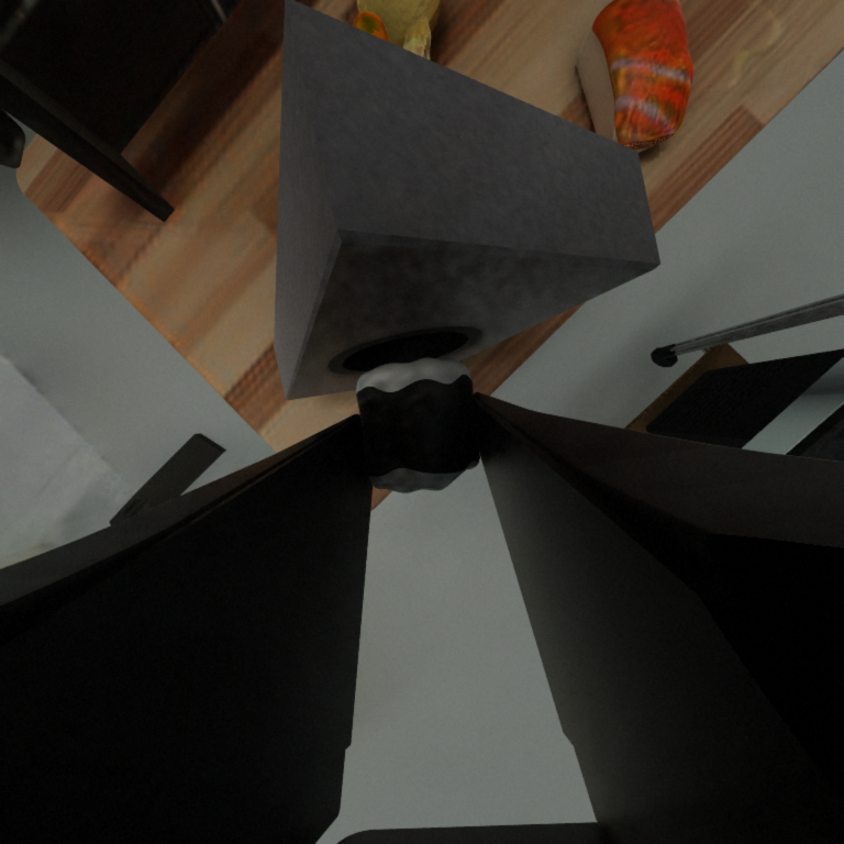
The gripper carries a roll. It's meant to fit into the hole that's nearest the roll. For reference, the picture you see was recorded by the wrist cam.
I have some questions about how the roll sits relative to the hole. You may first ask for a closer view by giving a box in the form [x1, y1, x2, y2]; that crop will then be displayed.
[290, 300, 520, 530]
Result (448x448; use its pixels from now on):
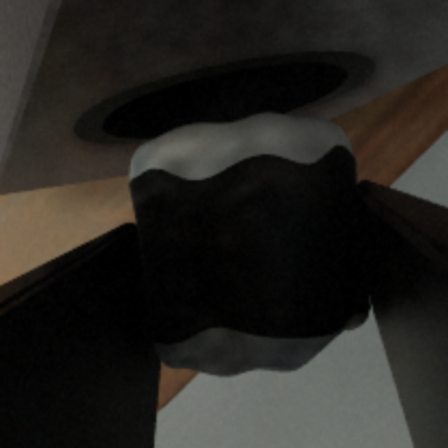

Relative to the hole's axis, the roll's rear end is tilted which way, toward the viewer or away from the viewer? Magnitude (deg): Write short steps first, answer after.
If it were straight, the roll would be seen about 81° from end-on
It's seen about 75° from end-on
Its rear end leans 81 - 75 = 6° toward the viewer, so its leading end points away from the viewer
Answer: toward, 6°

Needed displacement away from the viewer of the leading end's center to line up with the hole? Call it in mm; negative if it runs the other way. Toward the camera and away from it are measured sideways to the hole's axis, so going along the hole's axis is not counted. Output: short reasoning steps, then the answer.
Leading end at [236, 138], hole at [225, 106]
Gap along the axis ≈ 5.3 mm
Pushed straight in, it lands at [229, 104]
Its miss has a component of 1.2 px toward the viewer
Scale that way ≈ 1.44 px/mm
Offset = 1.2 / 1.44 = 0.8 mm
Answer: 0.8

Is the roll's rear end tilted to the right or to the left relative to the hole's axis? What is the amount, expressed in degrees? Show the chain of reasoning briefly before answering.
Leading end at [236, 138]
30 mm back along its center line: [260, 335]
If it were straight, that would be at [278, 329]
The difference has a component of 19.1 px to the left
At about 6.62 px/mm, that's 19.1 / 6.62 = 2.9 mm
Its rear end leans asin(2.9 / 30) = 6° that way, so its leading end points to the right
Answer: left, 6°

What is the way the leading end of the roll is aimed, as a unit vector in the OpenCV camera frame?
[-0.12, -0.99, 0.08]
